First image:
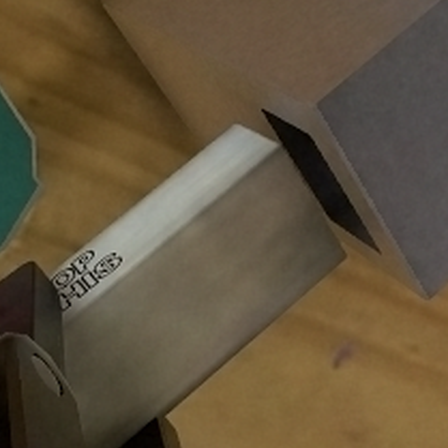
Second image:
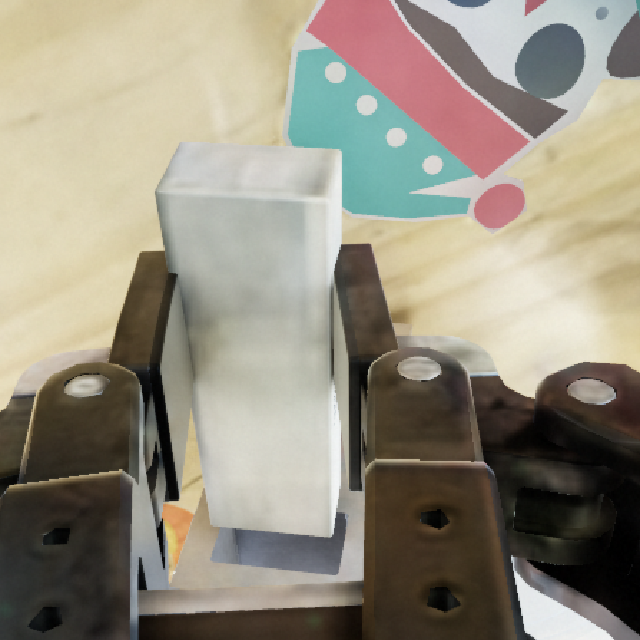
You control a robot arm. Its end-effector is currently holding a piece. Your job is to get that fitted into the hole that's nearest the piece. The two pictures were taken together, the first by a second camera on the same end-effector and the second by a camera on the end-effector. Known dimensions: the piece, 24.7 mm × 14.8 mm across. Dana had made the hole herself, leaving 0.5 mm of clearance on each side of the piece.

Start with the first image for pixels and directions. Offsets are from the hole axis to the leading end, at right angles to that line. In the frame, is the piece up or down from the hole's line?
It's up from the line in the frame.
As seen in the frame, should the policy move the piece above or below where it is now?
Below
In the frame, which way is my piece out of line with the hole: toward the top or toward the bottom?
top
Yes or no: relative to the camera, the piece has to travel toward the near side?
Yes
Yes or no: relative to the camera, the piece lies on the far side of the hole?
Yes
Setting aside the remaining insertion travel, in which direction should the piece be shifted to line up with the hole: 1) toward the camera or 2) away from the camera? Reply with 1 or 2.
1
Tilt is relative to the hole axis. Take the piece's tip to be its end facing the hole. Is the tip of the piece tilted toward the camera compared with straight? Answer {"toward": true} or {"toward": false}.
{"toward": false}
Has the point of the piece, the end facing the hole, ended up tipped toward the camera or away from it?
Away from it
